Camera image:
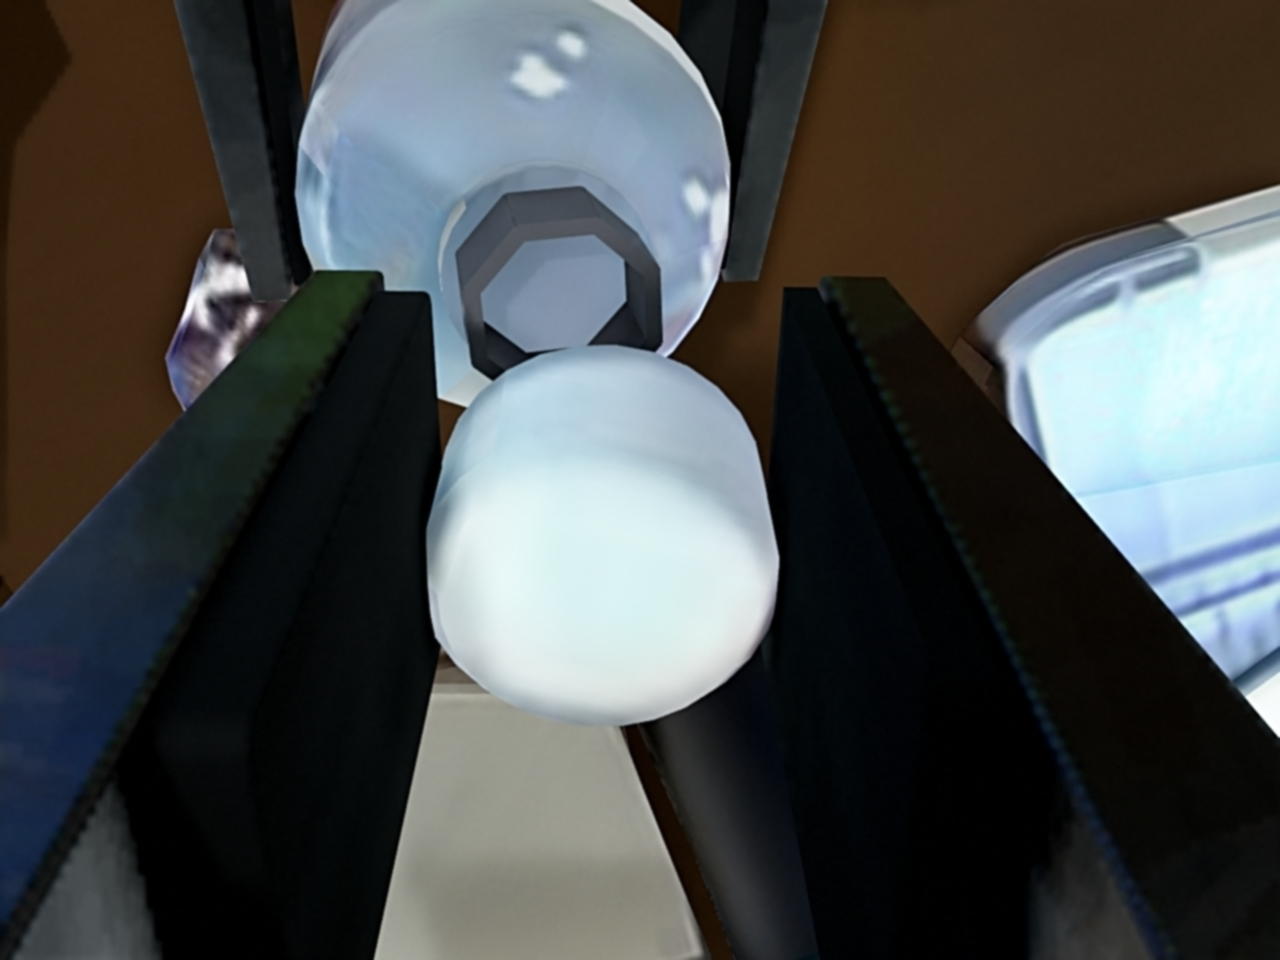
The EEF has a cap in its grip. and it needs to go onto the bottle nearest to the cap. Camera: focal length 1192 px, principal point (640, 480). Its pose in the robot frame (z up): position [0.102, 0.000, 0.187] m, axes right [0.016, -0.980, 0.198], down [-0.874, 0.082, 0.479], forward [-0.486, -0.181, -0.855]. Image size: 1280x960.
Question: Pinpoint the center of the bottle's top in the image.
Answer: (565, 318)
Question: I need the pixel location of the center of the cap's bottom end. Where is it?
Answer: (602, 491)
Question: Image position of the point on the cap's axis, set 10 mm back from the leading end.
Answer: (600, 576)
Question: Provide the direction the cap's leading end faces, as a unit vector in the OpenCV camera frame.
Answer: [-0.01, -0.51, 0.86]
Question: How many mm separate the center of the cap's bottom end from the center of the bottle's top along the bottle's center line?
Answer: 20.3 mm
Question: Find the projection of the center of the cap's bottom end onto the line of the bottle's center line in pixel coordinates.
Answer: (609, 429)
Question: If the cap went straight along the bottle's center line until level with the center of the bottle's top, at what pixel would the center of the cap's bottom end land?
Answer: (560, 372)
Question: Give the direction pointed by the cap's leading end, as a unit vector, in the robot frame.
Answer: [0.03, -0.19, -0.98]
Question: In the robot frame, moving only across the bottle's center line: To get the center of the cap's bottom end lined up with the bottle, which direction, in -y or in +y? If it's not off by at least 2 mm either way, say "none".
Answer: none
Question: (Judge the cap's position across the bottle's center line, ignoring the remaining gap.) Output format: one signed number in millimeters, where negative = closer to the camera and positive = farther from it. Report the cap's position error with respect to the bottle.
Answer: 4.4
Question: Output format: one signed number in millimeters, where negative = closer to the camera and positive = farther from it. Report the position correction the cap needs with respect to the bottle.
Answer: -4.4
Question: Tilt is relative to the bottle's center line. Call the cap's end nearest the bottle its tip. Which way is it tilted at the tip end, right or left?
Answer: right
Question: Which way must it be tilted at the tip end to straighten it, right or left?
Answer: left
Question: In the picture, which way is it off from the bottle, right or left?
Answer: left
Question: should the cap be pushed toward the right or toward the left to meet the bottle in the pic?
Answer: toward the right
